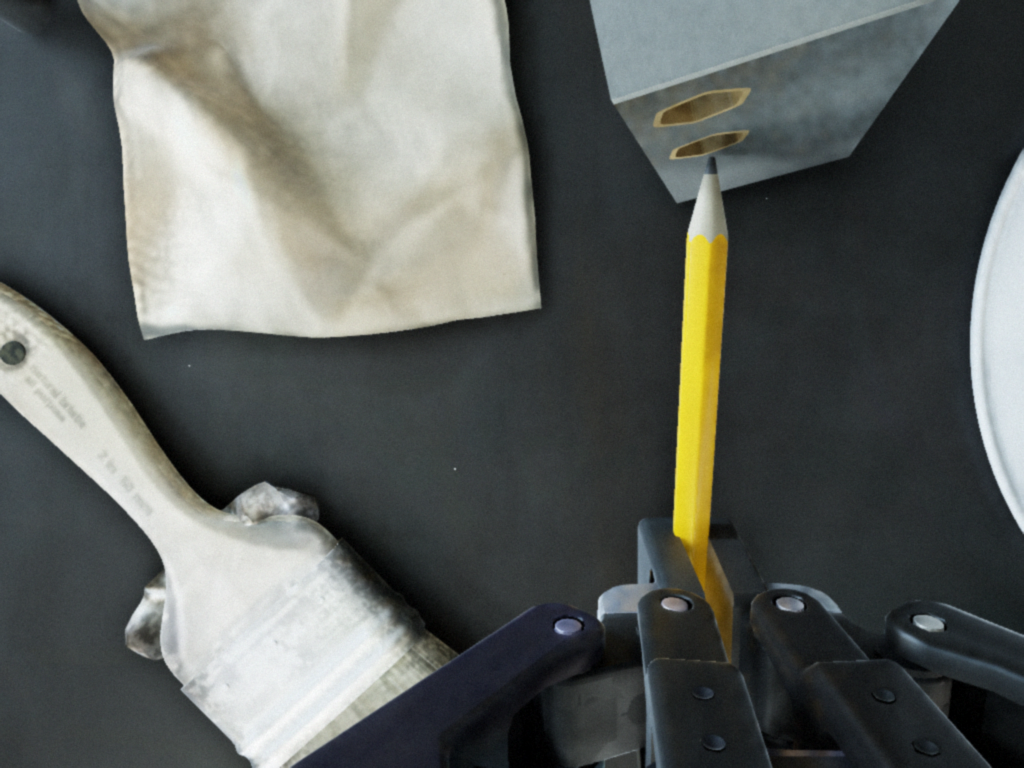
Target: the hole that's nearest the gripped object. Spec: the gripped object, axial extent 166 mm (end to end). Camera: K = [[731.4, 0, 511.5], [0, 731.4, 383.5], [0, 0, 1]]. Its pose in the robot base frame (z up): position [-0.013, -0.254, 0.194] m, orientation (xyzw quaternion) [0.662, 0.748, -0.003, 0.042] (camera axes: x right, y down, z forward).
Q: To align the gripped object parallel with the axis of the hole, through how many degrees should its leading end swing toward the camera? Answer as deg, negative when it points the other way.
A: -13
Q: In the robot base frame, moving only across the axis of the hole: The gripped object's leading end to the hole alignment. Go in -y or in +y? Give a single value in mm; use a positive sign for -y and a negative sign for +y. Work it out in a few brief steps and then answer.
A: Move right ≈ -0.2 mm, along [-0.32, 0.92, 0.24]
Move away from the camera ≈ 0.0 mm, along [-0.08, 0.23, -0.97]
y: -0.2 × 0.92 + 0.0 × 0.23 = -0.2 mm
Final answer: +0.2
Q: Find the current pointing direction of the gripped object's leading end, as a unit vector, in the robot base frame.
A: [-0.96, -0.12, 0.27]
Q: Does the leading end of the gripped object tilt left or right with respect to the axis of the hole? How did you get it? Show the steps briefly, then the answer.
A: Leading end at (711, 156)
50 mm back along its center line: (697, 416)
If it were straight, that would be at (768, 427)
The difference has a component of 69.8 px left
At about 5.41 px/mm, that's 69.8 / 5.41 = 12.9 mm
Its rear end leans asin(12.9 / 50) = 15° that way, so its leading end points right
Final answer: Right
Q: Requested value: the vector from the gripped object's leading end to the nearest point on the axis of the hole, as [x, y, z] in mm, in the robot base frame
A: [0.1, -0.2, -0.1]
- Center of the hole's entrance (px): (708, 145)
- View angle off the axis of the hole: 78 degrees
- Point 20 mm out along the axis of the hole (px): (731, 254)
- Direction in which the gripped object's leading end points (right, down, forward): [-0.03, -0.95, -0.32]
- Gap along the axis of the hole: 2.1 mm
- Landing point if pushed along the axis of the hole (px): (709, 144)
